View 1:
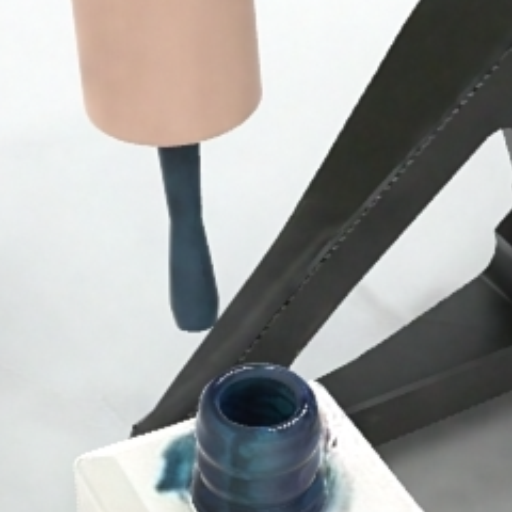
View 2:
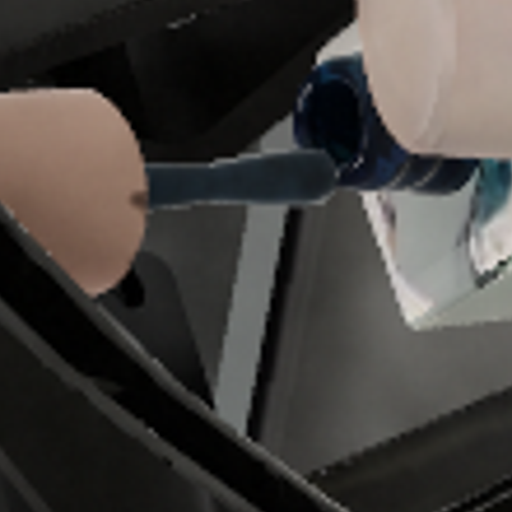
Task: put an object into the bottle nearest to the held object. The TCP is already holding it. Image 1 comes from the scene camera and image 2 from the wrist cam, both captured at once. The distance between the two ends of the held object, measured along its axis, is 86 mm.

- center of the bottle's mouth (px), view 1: (258, 397)
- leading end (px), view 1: (196, 327)
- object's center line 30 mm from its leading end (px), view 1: (168, 49)
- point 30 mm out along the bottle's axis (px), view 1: (259, 130)
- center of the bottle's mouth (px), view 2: (329, 122)
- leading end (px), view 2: (328, 175)
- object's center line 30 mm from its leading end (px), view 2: (30, 195)
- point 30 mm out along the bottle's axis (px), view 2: (32, 130)
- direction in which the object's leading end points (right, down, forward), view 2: [0.76, -0.09, 0.65]
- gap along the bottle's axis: 0.5 cm
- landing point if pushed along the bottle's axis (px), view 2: (376, 173)
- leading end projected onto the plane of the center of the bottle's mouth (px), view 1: (197, 368)
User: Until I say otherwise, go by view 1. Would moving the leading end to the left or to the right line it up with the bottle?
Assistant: right
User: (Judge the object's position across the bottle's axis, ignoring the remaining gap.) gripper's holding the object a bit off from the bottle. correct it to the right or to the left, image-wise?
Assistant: to the right
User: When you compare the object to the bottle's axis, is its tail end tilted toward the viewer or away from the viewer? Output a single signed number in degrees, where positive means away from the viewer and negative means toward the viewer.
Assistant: +1.0
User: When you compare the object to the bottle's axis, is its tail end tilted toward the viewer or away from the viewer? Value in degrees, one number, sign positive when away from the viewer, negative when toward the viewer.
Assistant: +1.0
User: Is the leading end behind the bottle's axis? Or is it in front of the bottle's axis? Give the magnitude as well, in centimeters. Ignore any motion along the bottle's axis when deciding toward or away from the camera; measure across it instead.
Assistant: behind, 0.4 cm
